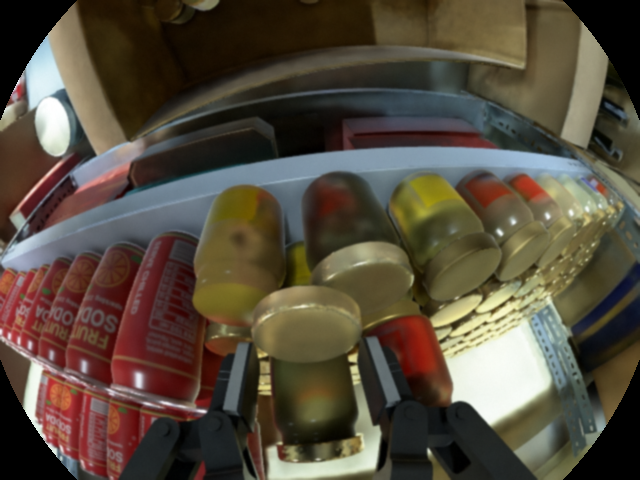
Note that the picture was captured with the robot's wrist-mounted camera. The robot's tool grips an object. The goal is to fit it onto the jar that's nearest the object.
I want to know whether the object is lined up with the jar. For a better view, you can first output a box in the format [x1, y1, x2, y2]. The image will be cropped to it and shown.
[40, 70, 410, 440]
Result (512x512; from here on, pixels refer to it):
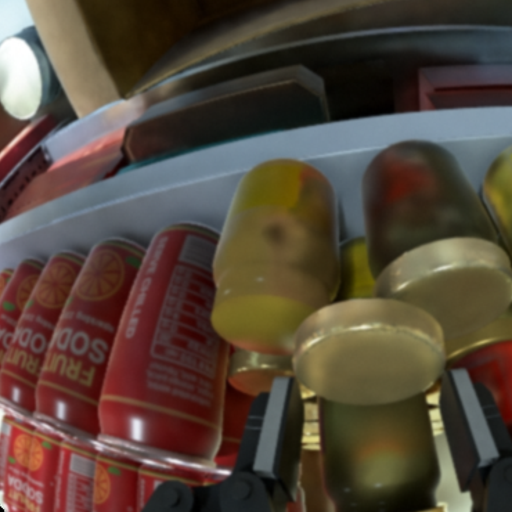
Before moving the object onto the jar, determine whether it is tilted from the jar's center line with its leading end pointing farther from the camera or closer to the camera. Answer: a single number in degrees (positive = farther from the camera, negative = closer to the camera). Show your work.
If it were straight, the object would be seen about 65° from end-on
It's seen about 55° from end-on
Its rear end leans 65 - 55 = 10° closer to the camera, so its leading end points farther from the camera
So: 10
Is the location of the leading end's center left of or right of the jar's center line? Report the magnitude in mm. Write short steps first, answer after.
Leading end at (368, 348), jar at (271, 330)
Gap along the axis ≈ 7.8 mm
Pushed straight on, it lands at (366, 328)
Its miss has a component of 96.2 px right
Scale that way ≈ 2.86 px/mm
Offset = 96.2 / 2.86 = 33.6 mm
So: right, 33.6 mm
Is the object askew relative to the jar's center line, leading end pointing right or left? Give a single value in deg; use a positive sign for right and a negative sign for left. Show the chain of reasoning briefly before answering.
Leading end at (368, 348)
10 mm back along its center line: (370, 373)
If it were straight, that would be at (372, 375)
The difference has a component of 2.3 px left
At about 3.07 px/mm, that's 2.3 / 3.07 = 0.7 mm
Its rear end leans asin(0.7 / 10) = 4° that way, so its leading end points right
So: 4
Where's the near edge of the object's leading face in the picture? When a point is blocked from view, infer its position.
(379, 296)
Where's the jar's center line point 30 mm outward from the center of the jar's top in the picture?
(267, 413)
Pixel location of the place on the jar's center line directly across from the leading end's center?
(269, 350)
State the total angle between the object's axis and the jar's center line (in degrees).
10 deg
